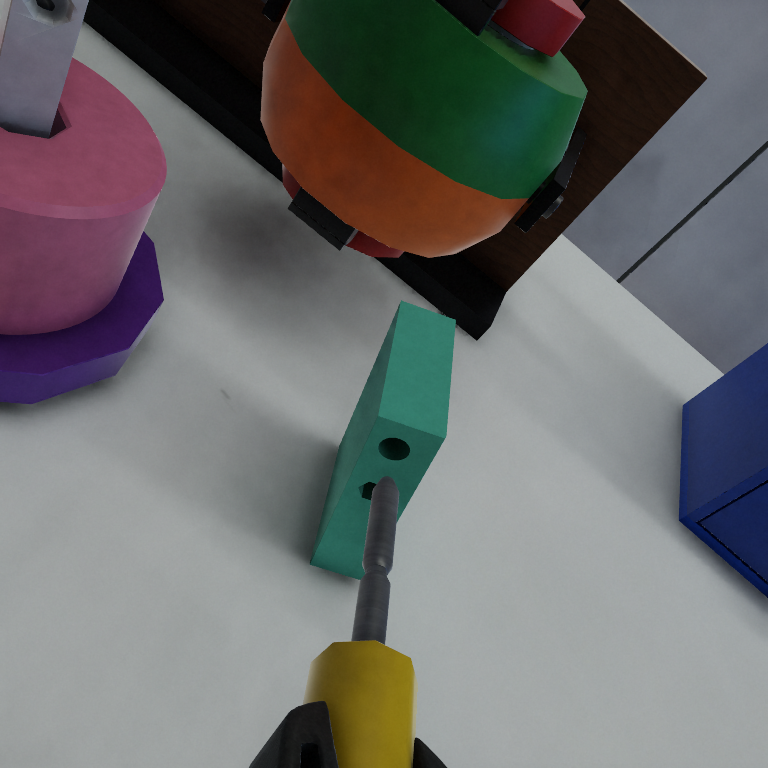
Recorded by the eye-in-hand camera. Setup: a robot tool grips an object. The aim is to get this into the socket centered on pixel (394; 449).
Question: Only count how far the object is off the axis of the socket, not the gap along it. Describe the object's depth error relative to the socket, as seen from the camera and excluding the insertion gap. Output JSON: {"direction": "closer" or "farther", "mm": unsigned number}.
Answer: {"direction": "closer", "mm": 6.6}

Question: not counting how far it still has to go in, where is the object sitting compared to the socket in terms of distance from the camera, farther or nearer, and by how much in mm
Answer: nearer, 6.6 mm

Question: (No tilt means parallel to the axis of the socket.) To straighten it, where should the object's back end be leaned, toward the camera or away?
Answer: It should be leaned away from the camera.

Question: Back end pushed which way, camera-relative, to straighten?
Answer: Away from the camera.

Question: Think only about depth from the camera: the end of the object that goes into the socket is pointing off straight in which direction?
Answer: Away from the camera

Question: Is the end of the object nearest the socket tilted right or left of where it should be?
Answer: left

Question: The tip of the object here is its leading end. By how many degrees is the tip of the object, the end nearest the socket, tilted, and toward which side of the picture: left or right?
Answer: 2° to the left
